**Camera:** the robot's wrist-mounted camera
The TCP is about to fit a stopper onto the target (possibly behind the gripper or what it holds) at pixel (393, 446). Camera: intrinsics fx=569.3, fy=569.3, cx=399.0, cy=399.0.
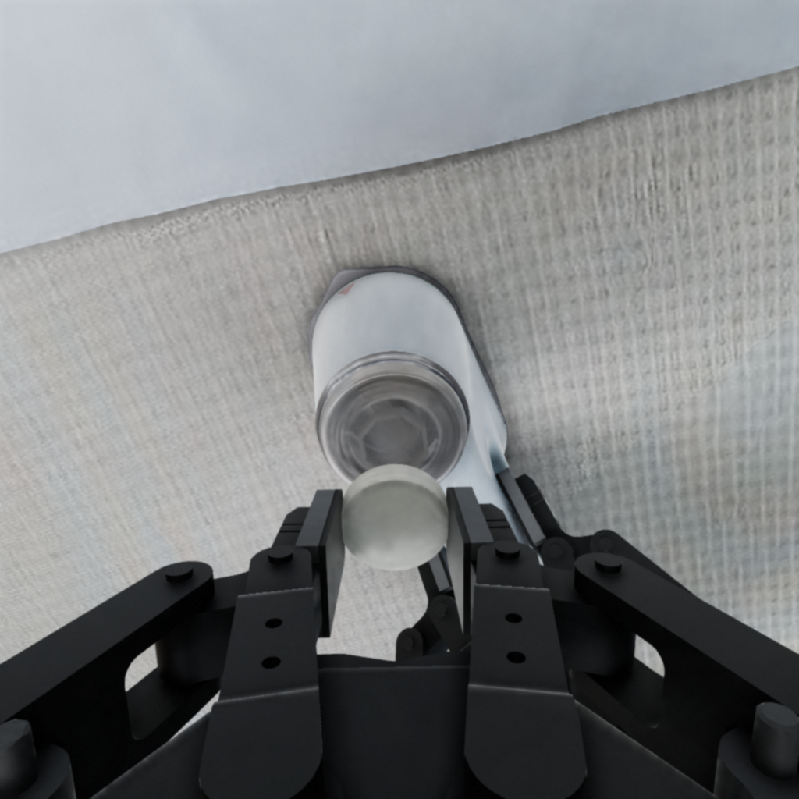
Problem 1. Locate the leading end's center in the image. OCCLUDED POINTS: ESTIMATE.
(394, 510)
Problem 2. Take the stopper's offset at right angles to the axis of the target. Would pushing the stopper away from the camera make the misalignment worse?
Yes
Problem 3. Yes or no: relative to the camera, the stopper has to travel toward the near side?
Yes
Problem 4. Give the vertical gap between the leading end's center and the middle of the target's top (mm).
34.8
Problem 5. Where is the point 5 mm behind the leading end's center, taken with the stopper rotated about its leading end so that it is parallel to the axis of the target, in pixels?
(395, 520)
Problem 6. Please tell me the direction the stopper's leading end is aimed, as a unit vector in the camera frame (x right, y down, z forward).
[-0.02, -0.40, 0.92]
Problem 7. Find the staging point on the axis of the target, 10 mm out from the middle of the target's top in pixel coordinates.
(394, 461)
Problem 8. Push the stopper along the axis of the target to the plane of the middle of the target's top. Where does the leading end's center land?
(392, 450)
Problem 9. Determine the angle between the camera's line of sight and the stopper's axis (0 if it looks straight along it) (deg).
35
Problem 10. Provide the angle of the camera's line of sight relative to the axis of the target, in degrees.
29
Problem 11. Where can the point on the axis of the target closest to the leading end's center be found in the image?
(395, 505)
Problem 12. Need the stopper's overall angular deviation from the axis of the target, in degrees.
1
